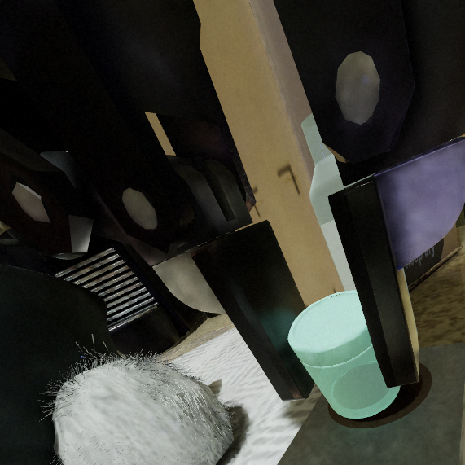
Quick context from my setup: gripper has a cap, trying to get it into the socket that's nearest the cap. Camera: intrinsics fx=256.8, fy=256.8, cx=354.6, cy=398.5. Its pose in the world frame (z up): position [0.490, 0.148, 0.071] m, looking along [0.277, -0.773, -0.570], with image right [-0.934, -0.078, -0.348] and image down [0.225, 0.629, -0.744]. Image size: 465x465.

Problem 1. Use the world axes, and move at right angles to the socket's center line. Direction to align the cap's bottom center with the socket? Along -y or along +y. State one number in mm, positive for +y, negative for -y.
-2.1
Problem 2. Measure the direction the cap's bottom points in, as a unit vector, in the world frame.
[0.03, -0.21, -0.98]
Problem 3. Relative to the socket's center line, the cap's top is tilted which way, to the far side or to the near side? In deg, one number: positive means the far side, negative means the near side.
-12.2
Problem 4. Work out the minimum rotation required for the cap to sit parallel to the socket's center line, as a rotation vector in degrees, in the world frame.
[12, 2, 0]
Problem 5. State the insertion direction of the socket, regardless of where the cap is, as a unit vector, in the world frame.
[0.00, 0.00, -1.00]
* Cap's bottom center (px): (363, 388)
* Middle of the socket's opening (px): (377, 388)
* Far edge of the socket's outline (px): (367, 368)
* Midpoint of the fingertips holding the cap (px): (353, 370)
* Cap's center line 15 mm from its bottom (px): (346, 351)
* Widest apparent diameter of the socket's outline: 92 px
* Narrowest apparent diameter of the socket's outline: 52 px
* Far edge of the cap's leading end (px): (355, 365)
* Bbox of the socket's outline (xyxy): [335, 362, 422, 421]
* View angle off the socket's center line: 55.4 degrees
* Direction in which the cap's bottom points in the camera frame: [0.33, 0.60, 0.73]
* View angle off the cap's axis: 44.6 degrees
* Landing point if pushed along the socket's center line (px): (367, 395)
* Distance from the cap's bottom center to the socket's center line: 3.8 mm
